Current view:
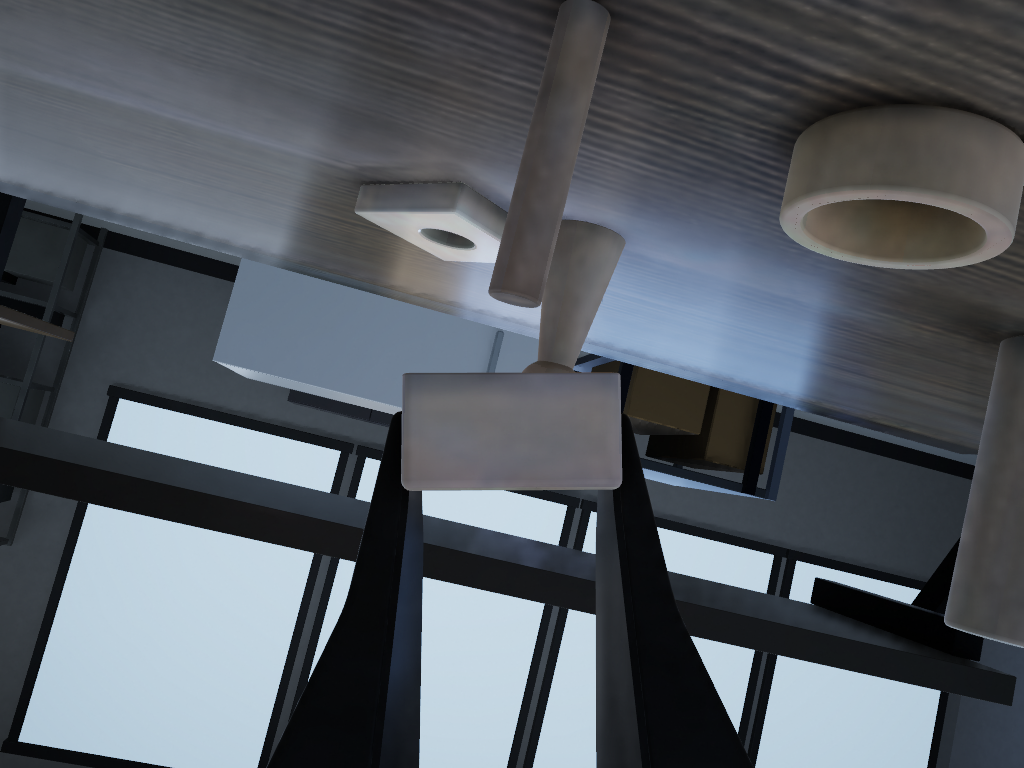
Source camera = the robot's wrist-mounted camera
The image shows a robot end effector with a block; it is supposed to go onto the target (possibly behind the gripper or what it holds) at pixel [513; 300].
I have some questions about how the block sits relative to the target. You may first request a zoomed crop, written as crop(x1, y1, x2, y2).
crop(370, 250, 660, 540)
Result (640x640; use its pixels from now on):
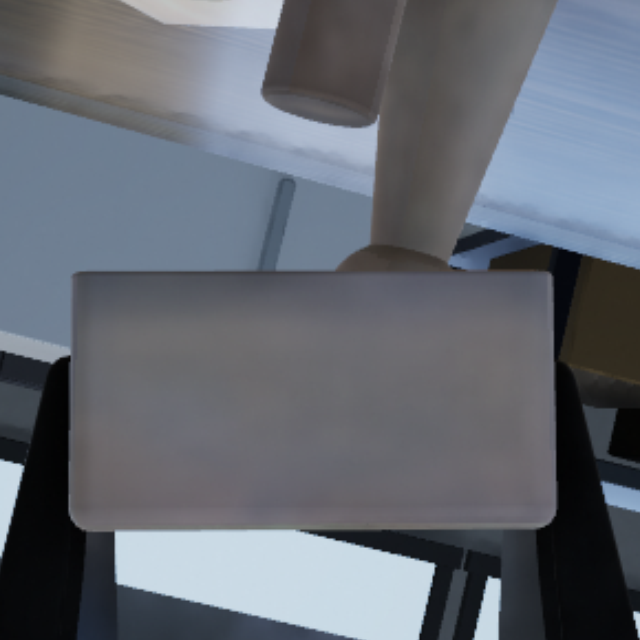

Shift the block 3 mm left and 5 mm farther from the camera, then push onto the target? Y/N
No. Swing the block's back end 14° left, pivoting on its leading end. Then make that move, and guide it straight on.

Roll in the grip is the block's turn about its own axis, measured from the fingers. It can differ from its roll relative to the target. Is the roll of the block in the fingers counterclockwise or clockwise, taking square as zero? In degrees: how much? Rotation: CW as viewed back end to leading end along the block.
clockwise, 1°

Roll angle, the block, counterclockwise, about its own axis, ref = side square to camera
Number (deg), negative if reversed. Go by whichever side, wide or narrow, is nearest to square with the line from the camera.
-1

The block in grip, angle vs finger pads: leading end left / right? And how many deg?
0°

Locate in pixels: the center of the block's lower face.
(310, 293)

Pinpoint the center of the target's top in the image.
(316, 111)

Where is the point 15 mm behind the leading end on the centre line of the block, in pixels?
(311, 512)

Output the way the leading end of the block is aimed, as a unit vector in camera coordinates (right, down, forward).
[-0.01, -1.00, 0.10]

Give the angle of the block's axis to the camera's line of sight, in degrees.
84°

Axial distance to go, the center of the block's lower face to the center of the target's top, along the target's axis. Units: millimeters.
13 mm

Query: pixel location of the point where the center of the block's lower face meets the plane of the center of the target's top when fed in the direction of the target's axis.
(355, 107)

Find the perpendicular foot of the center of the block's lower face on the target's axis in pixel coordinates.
(272, 291)
